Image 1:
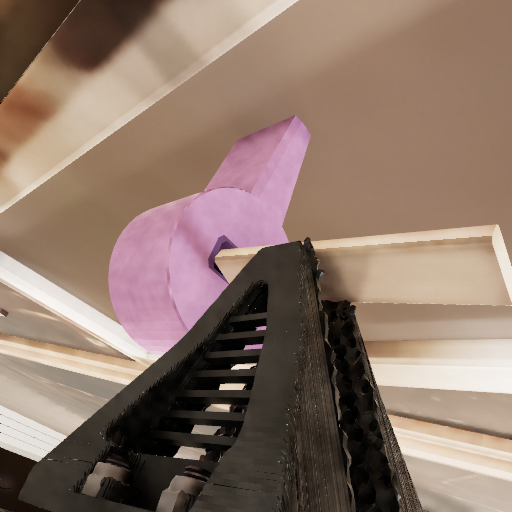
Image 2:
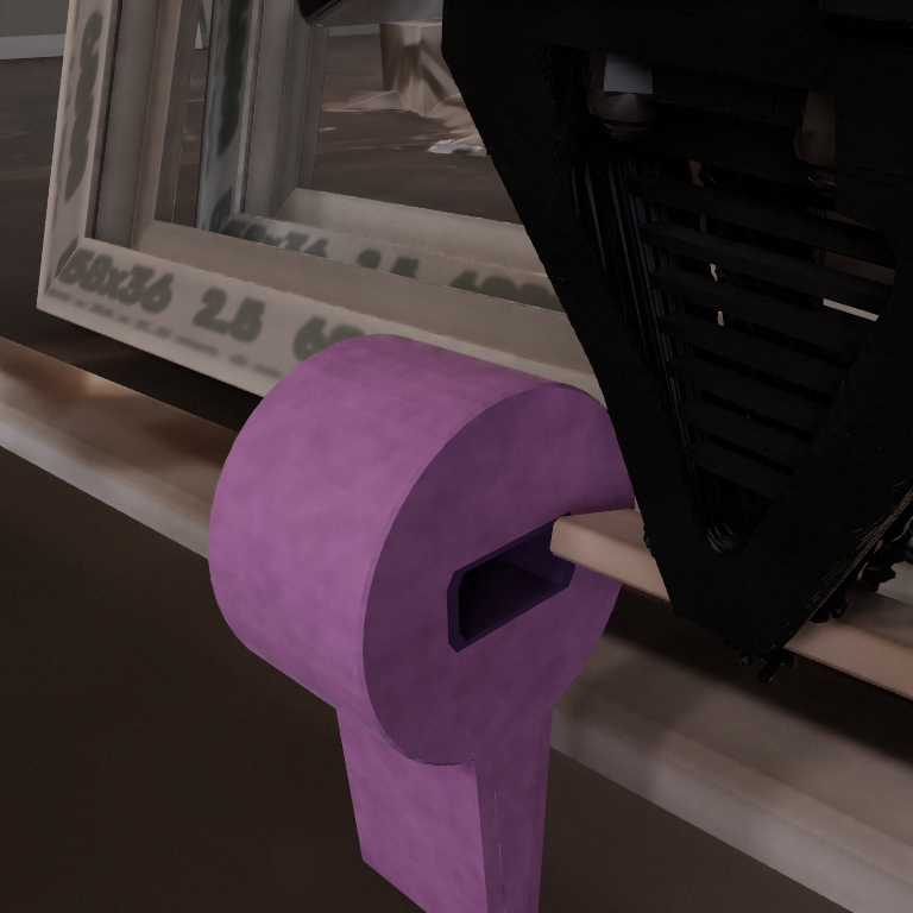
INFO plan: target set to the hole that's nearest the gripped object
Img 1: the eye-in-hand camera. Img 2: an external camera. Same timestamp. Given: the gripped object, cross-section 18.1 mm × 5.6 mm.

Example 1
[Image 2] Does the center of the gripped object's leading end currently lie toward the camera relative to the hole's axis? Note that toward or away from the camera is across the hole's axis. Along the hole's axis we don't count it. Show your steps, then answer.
Image 2: leading end at [592, 531], hole at [515, 579]
Image 1: leading end at [232, 275], hole at [240, 272]
Let g be the gap along the axis, d the offset away from image 2's camera, and s the offset downward in image 2
s ≈ -11.3 mm
In image 2 it looks 7.3 mm out along the axis: 0.81 g + 0.58 d + 0.03 s = 7.3
In image 1 it looks 0.7 mm across the axis (down is positive): -0.97 d - 0.23 s = 0.7
Solving: g = 8.0 mm, d = 2.0 mm
Answer: no
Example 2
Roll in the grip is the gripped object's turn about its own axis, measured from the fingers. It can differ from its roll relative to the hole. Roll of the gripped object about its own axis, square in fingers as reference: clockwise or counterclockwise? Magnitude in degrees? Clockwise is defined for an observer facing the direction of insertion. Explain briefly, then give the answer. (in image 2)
Across its leading end, its midline runs from [589, 549] to [595, 512]
Square in the fingers, that would run from [592, 547] to [591, 513]
So it's rolled about 16° clockwise
Answer: clockwise, 16 degrees
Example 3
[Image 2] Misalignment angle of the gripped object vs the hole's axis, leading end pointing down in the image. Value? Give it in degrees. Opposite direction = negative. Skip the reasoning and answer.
1
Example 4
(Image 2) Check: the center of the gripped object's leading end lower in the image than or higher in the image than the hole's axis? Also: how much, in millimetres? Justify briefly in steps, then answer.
Leading end at [592, 531], hole at [515, 579]
Gap along the axis ≈ 8.0 mm
Pushed straight in, it lands at [551, 514]
Its miss has a component of 74.4 px up in the image
Scale that way ≈ 6.57 px/mm
Offset = 74.4 / 6.57 = 11.3 mm
Answer: higher, 11.3 mm
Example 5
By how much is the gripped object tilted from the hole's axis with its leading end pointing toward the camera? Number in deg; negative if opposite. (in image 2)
-4
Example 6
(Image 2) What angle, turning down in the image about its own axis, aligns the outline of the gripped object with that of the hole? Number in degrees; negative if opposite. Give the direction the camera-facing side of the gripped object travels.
15
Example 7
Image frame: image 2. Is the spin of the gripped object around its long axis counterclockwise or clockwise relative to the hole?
clockwise
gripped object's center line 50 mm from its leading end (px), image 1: [370, 270]
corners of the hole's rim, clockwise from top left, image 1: [224, 238], [266, 277], [255, 304], [211, 265]
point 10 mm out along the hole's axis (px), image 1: [260, 269]
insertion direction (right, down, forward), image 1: [-0.71, 0.12, 0.69]
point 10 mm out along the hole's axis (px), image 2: [565, 603]
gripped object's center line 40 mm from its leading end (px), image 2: [842, 623]
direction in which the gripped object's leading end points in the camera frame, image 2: [-0.67, -0.23, 0.70]
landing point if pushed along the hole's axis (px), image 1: [216, 277]
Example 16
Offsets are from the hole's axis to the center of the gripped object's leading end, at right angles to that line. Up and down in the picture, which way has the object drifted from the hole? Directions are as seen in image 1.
Down
